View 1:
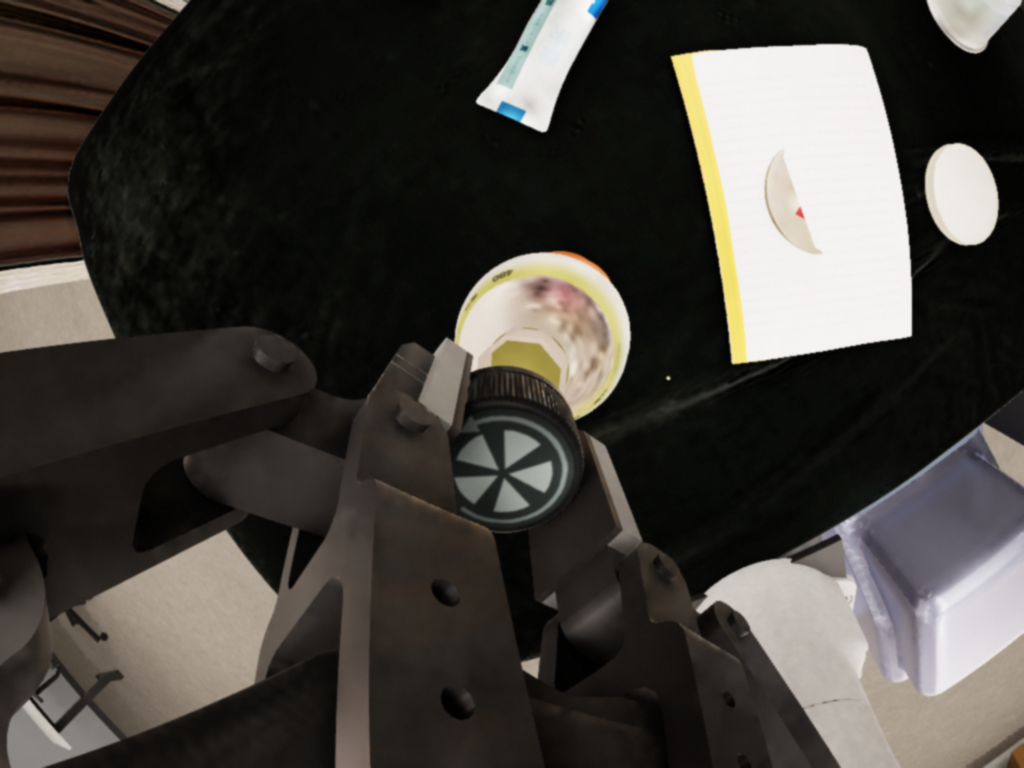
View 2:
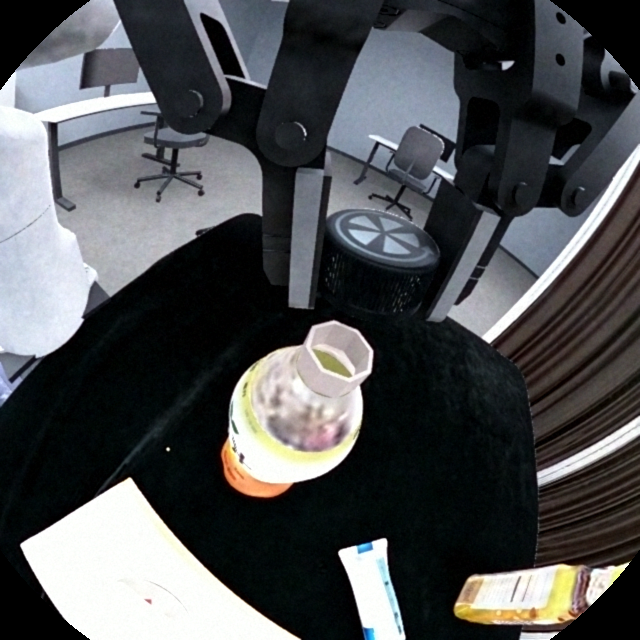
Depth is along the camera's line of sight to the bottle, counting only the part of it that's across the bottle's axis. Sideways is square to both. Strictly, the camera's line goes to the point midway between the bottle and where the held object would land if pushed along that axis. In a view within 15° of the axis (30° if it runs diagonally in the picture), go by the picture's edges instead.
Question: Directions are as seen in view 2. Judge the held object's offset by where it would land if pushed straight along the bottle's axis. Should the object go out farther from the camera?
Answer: No

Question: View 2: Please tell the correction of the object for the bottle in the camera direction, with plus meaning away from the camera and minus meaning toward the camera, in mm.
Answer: -1.9 mm

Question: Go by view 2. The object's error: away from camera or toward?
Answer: Away from the camera.

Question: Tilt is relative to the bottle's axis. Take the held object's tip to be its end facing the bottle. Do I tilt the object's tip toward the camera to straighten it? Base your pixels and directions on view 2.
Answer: Yes.

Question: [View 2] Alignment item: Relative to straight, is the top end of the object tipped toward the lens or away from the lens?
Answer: The top end is tipped 6° toward the lens.

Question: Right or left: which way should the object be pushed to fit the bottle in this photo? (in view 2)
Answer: It should be pushed to the right.

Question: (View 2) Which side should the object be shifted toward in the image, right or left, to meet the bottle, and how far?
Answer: Right, 4.2 mm

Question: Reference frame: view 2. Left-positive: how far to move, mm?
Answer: -4.2 mm

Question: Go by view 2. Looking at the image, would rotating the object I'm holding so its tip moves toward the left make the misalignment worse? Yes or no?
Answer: No

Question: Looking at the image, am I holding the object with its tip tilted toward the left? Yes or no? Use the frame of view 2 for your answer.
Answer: No

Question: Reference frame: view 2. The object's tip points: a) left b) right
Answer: b
